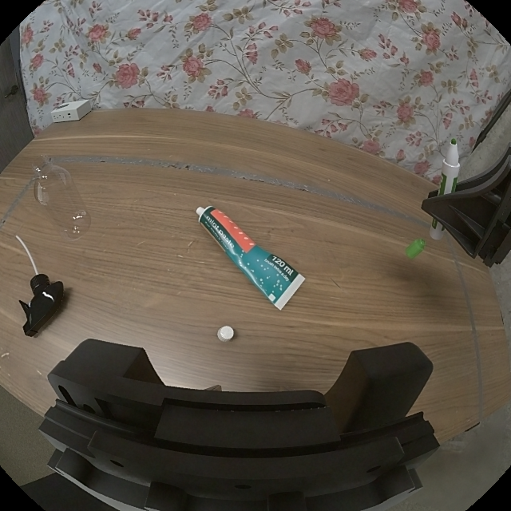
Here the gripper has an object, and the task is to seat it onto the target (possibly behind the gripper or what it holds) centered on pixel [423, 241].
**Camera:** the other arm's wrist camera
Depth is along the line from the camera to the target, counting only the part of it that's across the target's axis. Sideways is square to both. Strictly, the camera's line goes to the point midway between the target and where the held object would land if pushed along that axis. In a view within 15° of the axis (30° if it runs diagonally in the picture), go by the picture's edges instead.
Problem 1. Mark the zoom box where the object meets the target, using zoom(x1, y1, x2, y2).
zoom(400, 190, 500, 290)
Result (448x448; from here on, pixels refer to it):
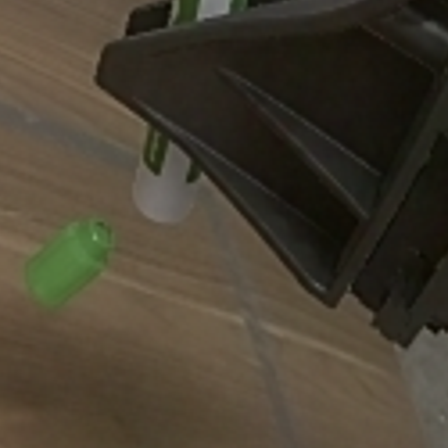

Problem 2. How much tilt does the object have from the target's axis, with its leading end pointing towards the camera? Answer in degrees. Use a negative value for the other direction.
-19

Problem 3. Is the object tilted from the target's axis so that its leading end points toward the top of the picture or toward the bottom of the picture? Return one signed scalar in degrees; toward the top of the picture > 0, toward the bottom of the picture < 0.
-24

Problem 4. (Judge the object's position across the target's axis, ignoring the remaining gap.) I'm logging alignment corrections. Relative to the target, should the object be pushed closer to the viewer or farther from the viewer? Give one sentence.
It should be pushed farther from the viewer.

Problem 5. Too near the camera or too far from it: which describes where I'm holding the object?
Too near the camera.
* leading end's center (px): [161, 201]
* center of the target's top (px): [103, 232]
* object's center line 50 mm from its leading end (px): [201, 43]
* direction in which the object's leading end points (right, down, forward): [0.31, 0.67, 0.68]
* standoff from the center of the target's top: 22.6 mm
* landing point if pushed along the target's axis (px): [108, 248]
